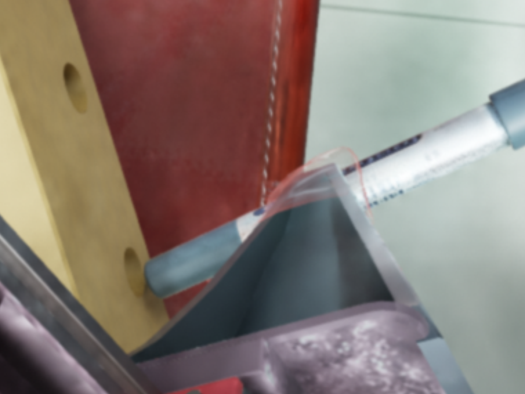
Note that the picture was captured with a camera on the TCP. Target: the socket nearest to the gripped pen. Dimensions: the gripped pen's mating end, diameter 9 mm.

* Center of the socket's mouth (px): (134, 272)
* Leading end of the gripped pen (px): (153, 280)
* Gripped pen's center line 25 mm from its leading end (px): (259, 232)
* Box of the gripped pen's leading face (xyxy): [141, 261, 164, 300]
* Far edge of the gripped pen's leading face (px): (160, 278)
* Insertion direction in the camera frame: [-0.96, 0.26, 0.10]
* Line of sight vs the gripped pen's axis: 67°
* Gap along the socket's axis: 4.5 mm

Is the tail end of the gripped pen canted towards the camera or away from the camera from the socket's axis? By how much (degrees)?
5° towards

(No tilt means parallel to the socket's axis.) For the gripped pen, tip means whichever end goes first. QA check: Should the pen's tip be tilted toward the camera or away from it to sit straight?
The tip should be tilted 5° toward the camera.

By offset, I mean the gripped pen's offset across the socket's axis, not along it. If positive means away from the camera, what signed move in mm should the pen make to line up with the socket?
+3.0 mm

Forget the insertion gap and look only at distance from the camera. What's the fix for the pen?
Move it away from the camera.
